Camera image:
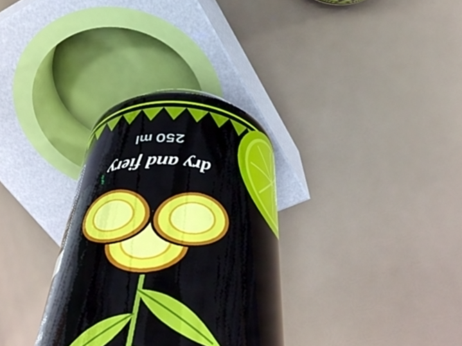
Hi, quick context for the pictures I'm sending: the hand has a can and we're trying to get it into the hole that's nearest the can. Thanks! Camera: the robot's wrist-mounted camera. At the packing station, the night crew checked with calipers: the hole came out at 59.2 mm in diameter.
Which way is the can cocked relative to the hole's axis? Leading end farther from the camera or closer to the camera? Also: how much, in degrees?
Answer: Closer, 18°
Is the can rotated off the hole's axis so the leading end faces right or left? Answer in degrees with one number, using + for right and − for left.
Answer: -3
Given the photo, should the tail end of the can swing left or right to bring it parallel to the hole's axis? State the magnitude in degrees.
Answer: Left, 3°
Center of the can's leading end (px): (182, 138)
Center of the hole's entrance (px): (118, 108)
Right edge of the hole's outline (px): (201, 128)
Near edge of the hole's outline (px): (133, 29)
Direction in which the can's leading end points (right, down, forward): [0.06, -0.74, 0.67]
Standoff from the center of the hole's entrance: 13.3 mm
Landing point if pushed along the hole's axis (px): (185, 117)
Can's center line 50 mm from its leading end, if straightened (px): (169, 252)
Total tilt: 18°
